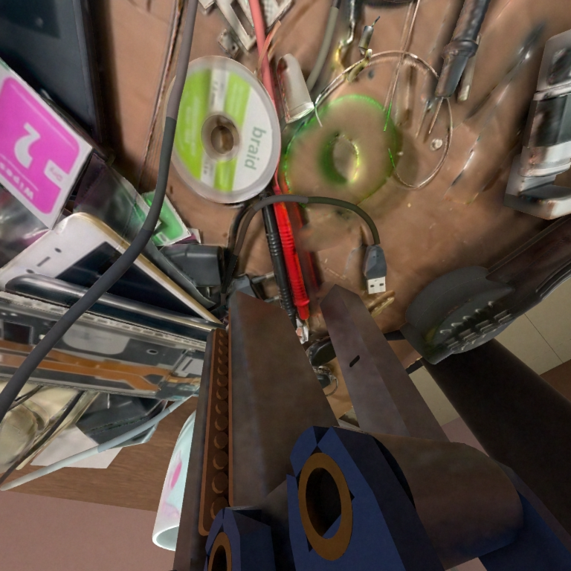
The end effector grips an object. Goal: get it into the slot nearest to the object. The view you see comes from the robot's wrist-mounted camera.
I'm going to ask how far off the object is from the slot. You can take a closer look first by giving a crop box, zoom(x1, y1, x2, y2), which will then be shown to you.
zoom(260, 300, 380, 420)
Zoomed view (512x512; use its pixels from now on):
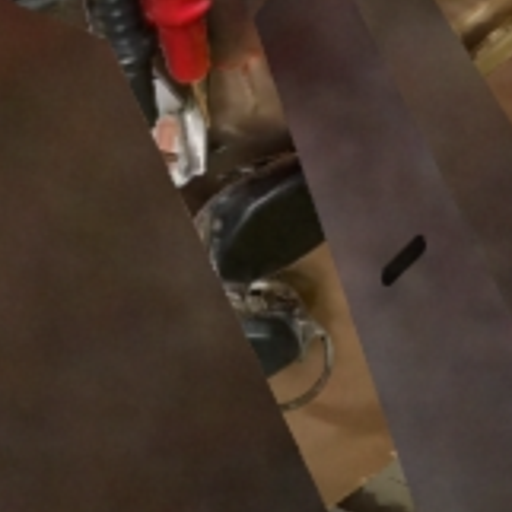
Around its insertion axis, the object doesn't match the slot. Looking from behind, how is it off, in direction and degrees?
Clockwise by 9°
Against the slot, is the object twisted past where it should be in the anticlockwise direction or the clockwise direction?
clockwise
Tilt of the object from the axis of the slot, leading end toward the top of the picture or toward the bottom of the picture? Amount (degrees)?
Up, 8 degrees
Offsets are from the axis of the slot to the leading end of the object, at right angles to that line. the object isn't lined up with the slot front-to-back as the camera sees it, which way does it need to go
back, away from the camera
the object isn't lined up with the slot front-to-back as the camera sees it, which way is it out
forward, toward the camera
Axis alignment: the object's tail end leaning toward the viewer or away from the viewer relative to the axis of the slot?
Toward
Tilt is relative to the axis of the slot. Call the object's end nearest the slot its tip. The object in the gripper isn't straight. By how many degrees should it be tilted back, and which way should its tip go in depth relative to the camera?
11°, tip toward the camera
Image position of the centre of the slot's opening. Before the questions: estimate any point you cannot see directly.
(403, 260)
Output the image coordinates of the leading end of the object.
(163, 170)
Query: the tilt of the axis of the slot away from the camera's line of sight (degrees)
50 degrees
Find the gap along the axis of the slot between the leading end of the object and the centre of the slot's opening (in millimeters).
34 mm
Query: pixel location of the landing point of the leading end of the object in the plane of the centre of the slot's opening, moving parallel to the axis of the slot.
(420, 265)
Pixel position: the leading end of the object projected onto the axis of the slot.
(151, 168)
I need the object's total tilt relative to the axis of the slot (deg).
13 degrees
